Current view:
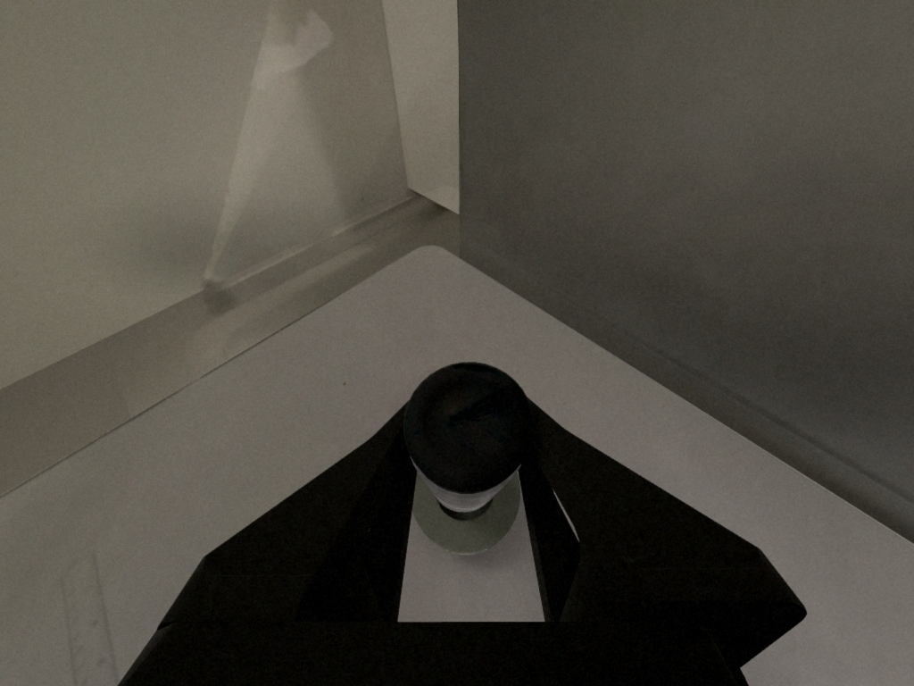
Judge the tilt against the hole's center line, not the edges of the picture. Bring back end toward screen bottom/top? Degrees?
Toward screen top, 6°
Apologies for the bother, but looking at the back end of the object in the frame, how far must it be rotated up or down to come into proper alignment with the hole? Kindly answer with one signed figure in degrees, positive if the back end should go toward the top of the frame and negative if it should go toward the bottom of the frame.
+6°
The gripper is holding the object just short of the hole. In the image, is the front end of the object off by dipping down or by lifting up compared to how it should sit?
up
